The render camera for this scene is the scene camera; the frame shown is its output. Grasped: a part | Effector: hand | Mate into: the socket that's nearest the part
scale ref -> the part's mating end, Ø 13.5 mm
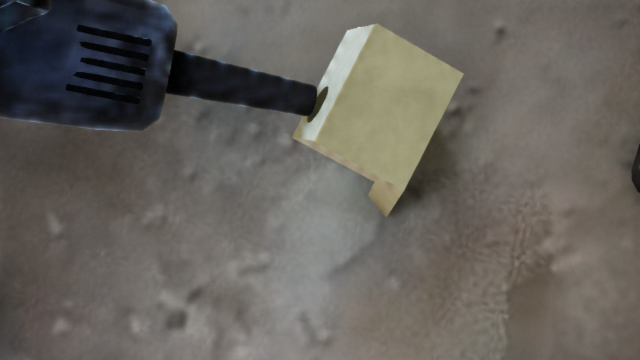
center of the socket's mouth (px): (317, 104)
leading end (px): (313, 101)
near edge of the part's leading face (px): (316, 102)
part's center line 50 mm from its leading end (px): (178, 73)
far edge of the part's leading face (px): (310, 99)
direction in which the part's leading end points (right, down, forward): [0.96, 0.18, 0.21]
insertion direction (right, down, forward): [0.86, 0.45, 0.25]
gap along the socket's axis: 2 mm
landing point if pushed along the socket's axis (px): (317, 103)
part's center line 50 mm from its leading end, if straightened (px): (192, 35)
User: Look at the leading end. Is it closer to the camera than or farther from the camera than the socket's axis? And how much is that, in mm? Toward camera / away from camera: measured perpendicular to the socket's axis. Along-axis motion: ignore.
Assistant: 0 mm
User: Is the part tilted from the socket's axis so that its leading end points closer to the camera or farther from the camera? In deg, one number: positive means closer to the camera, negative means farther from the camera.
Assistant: 1
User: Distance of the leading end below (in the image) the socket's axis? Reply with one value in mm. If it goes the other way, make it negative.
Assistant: 0
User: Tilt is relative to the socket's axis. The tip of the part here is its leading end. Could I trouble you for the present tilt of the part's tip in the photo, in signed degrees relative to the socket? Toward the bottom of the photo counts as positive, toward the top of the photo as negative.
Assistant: -17°
